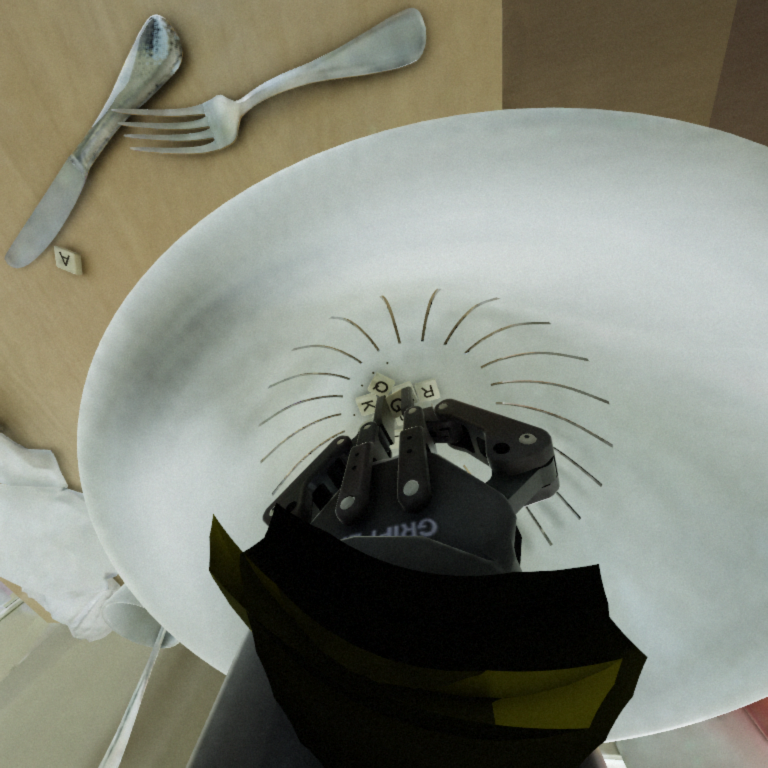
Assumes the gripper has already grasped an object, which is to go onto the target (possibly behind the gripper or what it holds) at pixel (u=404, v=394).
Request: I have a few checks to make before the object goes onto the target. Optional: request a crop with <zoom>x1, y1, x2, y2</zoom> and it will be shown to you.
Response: <zoom>340, 360, 440, 460</zoom>
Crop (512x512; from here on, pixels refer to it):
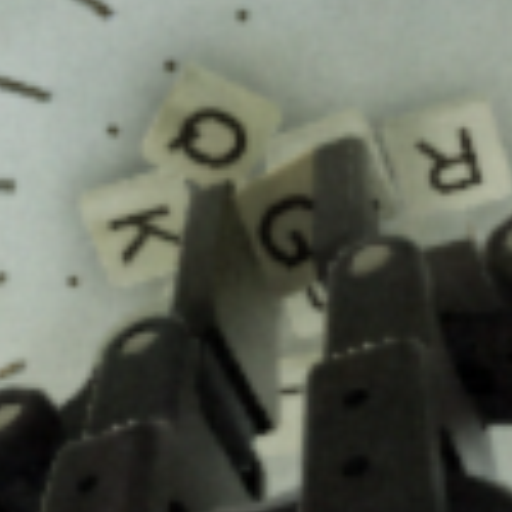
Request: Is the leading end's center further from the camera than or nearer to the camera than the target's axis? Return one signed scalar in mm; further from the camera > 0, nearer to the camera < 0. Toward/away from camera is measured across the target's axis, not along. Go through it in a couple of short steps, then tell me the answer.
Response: Leading end at (297, 219), target at (329, 179)
Gap along the axis ≈ 20.0 mm
Pushed straight on, it lands at (300, 171)
Its miss has a component of 7.2 px nearer to the camera
Scale that way ≈ 5.29 px/mm
Offset = 7.2 / 5.29 = 1.4 mm
Answer: -1.4
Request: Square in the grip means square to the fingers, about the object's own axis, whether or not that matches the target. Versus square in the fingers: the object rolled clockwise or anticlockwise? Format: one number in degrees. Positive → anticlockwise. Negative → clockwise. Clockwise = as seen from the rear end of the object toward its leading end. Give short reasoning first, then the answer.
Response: Across its leading end, its midline runs from (266, 169) to (329, 267)
Square in the fingers, that would run from (275, 165) to (319, 272)
So it's rolled about 10° anticlockwise
Answer: 10
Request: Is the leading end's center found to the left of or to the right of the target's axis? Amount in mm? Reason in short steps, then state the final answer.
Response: Leading end at (297, 219), target at (329, 179)
Gap along the axis ≈ 20.0 mm
Pushed straight on, it lands at (300, 171)
Its miss has a component of 29.1 px to the left
Scale that way ≈ 5.74 px/mm
Offset = 29.1 / 5.74 = 5.1 mm
Answer: 5.1 mm left
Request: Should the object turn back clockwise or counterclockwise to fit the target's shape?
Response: clockwise
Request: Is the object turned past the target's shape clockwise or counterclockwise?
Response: counterclockwise
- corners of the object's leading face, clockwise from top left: (216, 198), (317, 140), (380, 239), (279, 295)
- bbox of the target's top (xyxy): [258, 112, 399, 242]
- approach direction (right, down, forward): [0.08, -0.34, 0.94]
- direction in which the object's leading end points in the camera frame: [0.13, -0.22, 0.97]
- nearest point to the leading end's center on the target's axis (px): (329, 227)
